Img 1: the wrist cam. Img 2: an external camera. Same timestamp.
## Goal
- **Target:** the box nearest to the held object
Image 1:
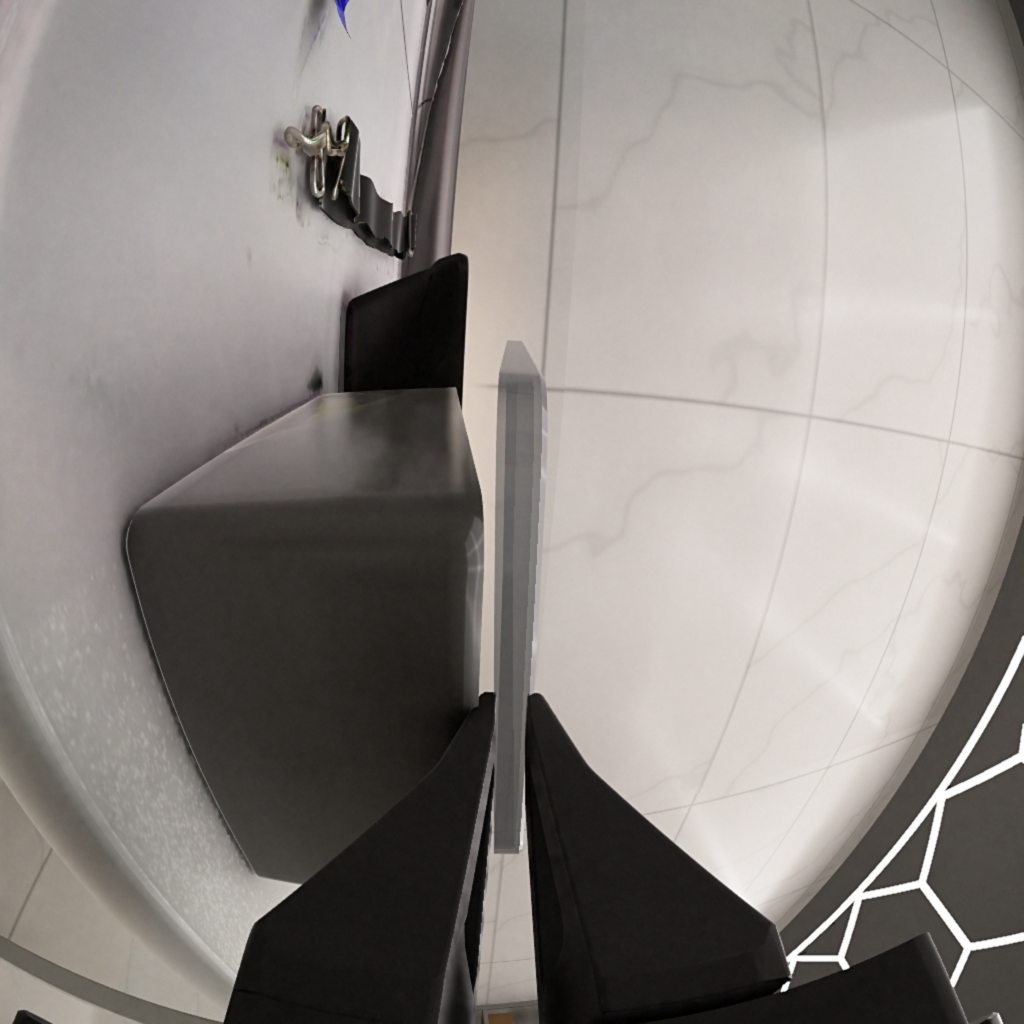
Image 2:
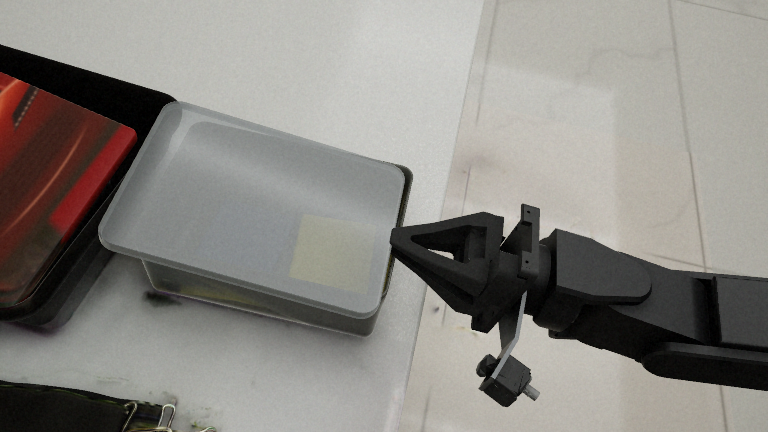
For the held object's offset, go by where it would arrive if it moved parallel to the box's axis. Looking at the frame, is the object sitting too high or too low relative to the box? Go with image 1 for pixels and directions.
Too high
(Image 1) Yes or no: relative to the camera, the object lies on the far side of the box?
No
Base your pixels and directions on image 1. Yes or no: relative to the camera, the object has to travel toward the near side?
No
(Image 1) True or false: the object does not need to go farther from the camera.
False
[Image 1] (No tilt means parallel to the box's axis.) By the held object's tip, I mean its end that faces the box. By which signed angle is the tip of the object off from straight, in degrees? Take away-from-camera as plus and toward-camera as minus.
+8°
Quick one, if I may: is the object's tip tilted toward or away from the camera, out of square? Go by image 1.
Away
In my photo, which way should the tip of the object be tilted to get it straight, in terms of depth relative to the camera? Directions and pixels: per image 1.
Toward the camera
